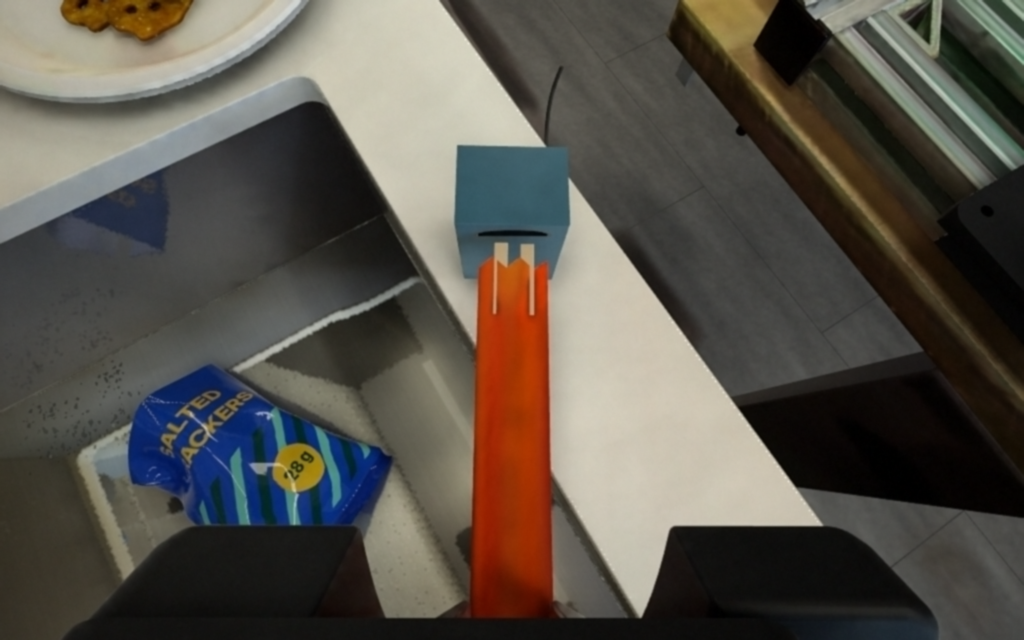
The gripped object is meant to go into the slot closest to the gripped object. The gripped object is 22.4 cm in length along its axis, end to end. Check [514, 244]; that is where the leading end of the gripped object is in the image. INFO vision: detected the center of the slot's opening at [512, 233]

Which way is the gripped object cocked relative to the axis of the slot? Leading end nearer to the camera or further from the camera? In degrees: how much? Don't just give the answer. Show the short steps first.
If it were straight, the gripped object would be seen about 65° from end-on
It's seen about 65° from end-on
Its tail end leans 65 - 65 = 0°
=> 0°
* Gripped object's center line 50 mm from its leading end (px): [513, 376]
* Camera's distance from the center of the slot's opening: 18.2 cm
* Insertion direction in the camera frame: [0.00, -0.96, 0.27]
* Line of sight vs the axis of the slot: 64°
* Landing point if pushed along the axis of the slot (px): [514, 231]
